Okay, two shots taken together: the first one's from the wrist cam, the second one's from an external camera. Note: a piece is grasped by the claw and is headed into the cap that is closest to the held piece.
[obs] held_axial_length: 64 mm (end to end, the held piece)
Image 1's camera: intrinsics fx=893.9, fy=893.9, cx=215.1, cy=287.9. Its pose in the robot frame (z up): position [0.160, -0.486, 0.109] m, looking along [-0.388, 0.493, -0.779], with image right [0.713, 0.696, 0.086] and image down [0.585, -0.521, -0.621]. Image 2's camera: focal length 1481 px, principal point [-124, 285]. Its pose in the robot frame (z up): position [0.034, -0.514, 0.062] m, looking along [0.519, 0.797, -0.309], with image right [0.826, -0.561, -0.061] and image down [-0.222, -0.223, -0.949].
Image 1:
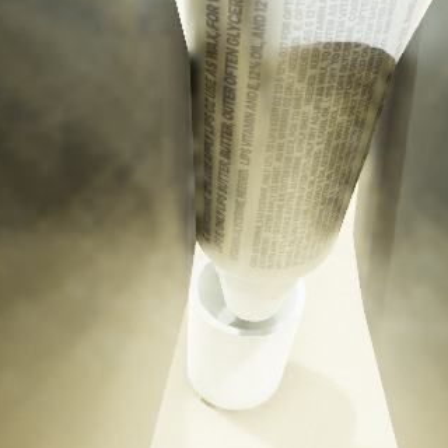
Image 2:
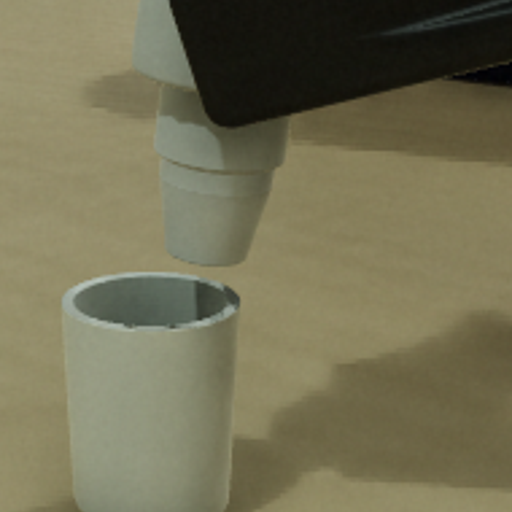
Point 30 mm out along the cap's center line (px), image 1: [281, 106]
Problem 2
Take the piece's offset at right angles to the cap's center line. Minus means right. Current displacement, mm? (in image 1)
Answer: -0.8 mm
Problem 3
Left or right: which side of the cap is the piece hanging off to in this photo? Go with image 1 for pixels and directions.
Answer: right
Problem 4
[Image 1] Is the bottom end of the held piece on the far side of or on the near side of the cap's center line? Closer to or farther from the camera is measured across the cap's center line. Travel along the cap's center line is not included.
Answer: Near side
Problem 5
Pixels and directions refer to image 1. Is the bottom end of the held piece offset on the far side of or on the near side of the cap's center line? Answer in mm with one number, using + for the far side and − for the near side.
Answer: -4.5
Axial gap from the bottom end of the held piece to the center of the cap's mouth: 3.8 mm
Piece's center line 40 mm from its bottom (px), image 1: [296, 50]
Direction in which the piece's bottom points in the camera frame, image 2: [-0.04, 0.93, 0.36]
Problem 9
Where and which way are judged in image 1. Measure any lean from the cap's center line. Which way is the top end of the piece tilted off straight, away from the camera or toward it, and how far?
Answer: Toward the camera, 7 degrees
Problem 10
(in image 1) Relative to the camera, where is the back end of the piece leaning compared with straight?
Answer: Toward the camera
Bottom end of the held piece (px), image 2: [205, 257]
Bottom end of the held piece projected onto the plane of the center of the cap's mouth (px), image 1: [248, 317]
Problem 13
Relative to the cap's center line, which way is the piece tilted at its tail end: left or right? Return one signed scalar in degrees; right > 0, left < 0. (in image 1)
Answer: -1
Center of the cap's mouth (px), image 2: [149, 300]
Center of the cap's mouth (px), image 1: [247, 289]
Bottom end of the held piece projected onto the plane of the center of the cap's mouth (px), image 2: [204, 300]
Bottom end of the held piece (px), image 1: [252, 299]
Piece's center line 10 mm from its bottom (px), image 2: [220, 142]
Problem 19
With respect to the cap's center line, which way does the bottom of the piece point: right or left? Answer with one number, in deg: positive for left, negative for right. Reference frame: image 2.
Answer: 6
